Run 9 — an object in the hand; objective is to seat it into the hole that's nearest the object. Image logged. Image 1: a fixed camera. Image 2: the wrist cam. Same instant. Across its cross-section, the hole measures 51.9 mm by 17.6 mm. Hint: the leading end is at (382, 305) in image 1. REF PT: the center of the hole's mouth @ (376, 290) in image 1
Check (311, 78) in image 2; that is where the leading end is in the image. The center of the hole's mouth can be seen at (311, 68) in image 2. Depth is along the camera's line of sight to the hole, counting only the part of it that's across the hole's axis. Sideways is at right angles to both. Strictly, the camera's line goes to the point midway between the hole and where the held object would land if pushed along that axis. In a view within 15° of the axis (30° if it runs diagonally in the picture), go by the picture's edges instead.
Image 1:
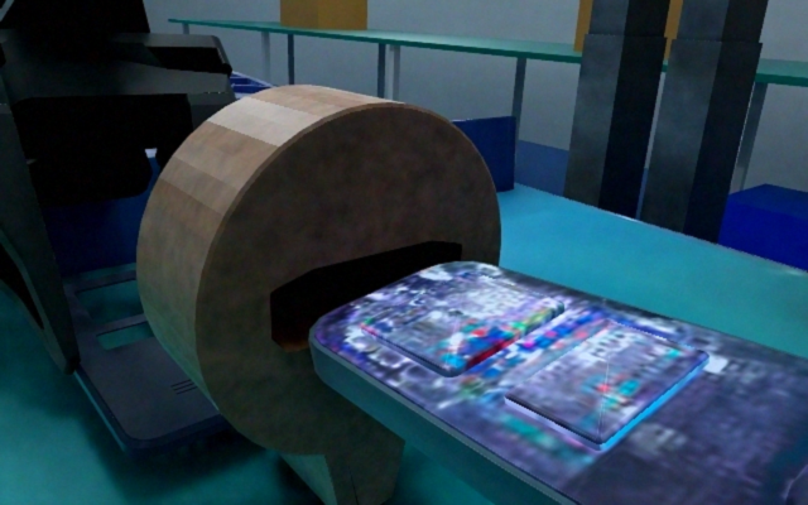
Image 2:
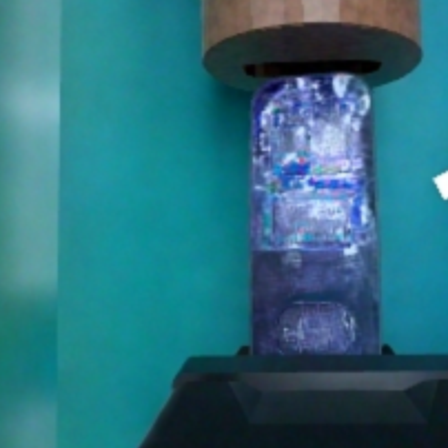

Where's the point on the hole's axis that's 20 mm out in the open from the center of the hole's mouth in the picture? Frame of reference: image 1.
(436, 324)
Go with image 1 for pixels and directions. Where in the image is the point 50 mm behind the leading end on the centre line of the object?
(568, 388)
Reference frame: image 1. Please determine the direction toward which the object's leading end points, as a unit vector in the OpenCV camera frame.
[-0.62, -0.21, 0.75]
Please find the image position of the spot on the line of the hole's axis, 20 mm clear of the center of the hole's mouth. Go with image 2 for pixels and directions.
(313, 120)
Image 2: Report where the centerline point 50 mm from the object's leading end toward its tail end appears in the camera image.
(313, 206)
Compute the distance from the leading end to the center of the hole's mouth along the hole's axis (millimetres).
3 mm
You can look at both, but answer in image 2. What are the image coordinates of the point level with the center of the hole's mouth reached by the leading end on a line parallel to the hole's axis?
(311, 70)
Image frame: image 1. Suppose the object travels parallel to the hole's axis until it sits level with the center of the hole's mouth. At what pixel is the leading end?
(374, 300)
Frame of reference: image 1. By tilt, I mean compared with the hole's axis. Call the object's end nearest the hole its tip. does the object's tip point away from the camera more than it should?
yes
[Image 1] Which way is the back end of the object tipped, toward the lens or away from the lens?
Toward the lens
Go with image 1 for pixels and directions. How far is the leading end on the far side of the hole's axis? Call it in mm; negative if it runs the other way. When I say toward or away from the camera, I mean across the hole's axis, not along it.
1
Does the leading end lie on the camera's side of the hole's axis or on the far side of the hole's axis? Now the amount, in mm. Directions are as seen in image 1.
Far side, 1 mm
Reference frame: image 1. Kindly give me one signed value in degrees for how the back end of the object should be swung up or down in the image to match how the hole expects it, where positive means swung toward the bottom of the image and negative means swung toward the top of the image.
+4.2°
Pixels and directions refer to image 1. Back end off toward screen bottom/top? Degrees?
Toward screen top, 4.2°
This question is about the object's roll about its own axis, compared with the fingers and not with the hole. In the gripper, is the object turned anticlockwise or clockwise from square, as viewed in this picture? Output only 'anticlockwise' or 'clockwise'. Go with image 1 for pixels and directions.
anticlockwise
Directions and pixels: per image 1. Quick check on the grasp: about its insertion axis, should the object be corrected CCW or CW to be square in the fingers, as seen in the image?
CW
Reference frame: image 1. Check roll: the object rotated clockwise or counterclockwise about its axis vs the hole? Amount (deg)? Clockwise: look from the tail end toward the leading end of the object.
Counterclockwise, 8.3°
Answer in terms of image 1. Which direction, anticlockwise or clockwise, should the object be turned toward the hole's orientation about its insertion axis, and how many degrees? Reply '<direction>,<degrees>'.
clockwise,8.3
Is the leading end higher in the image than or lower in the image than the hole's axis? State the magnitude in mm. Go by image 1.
Lower, 2 mm
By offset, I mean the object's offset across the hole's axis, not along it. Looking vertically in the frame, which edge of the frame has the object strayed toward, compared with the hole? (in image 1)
The bottom edge
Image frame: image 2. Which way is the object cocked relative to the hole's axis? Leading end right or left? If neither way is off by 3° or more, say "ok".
ok
